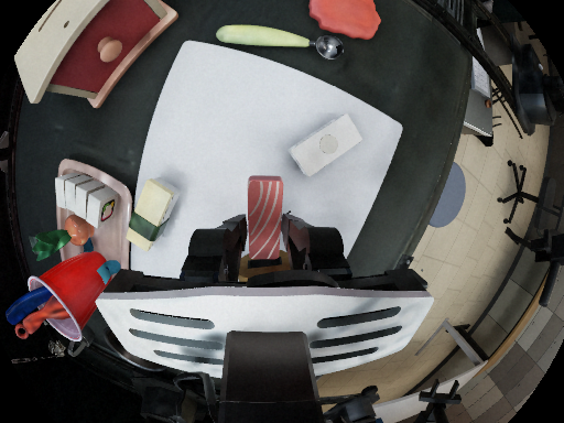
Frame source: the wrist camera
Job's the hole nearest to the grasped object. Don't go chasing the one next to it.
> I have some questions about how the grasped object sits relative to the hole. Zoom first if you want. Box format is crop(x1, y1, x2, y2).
crop(200, 150, 360, 310)
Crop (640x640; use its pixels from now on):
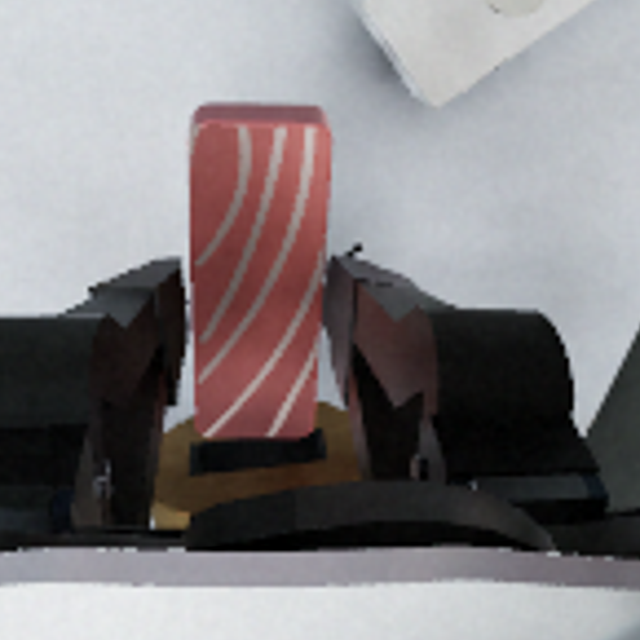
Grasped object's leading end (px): (254, 423)
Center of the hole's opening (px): (257, 452)
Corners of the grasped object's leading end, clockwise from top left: (201, 408), (306, 408), (310, 439), (199, 439)
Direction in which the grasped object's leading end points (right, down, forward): [-0.06, 0.87, 0.49]
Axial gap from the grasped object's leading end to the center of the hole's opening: 8 mm
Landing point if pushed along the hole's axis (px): (259, 453)
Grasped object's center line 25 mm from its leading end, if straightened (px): (239, 324)
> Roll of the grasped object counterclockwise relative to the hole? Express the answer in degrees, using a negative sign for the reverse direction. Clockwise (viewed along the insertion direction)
-1
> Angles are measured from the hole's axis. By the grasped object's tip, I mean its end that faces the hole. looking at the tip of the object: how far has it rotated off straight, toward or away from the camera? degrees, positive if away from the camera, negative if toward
+12°
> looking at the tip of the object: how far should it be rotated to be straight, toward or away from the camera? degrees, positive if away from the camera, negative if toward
-12°
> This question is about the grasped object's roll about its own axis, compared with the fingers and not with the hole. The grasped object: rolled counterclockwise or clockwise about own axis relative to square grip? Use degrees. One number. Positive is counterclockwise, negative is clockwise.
1
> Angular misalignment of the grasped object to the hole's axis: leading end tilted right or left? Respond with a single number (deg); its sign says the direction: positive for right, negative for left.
-7
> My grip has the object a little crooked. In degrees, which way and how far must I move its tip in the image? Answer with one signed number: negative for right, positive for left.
-7°
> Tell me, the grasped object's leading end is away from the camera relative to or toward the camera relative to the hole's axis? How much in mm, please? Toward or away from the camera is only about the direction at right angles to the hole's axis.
1 mm toward
